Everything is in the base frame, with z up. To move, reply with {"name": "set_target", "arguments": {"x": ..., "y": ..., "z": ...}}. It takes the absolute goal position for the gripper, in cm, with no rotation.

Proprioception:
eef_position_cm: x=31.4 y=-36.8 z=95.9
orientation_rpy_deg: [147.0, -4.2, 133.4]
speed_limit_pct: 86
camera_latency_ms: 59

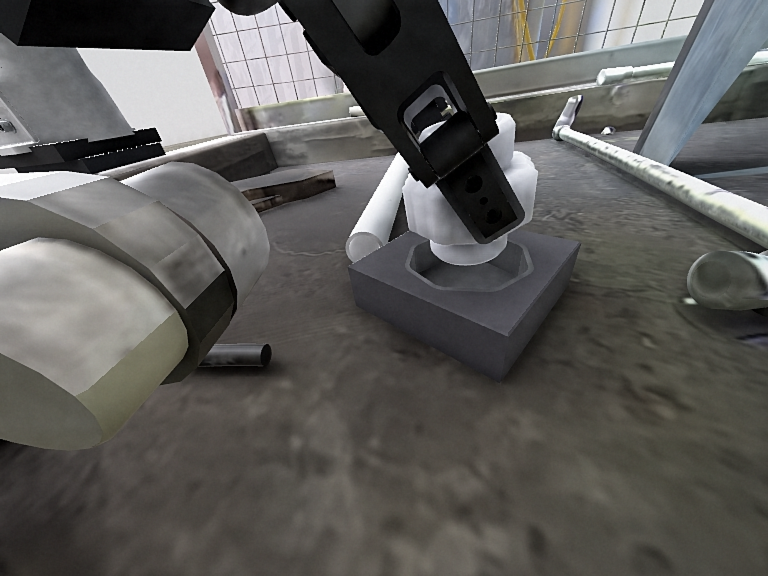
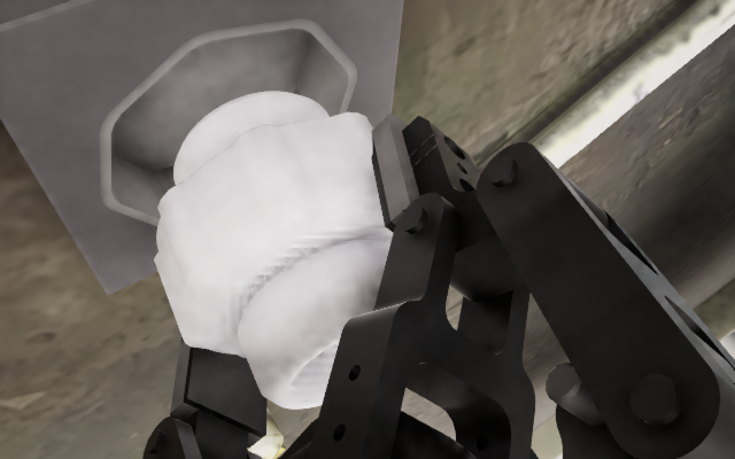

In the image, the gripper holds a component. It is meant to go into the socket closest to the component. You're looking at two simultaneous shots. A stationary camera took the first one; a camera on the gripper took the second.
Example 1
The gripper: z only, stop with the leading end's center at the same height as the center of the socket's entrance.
{"name": "set_target", "arguments": {"x": 31.4, "y": -36.8, "z": 95.3}}
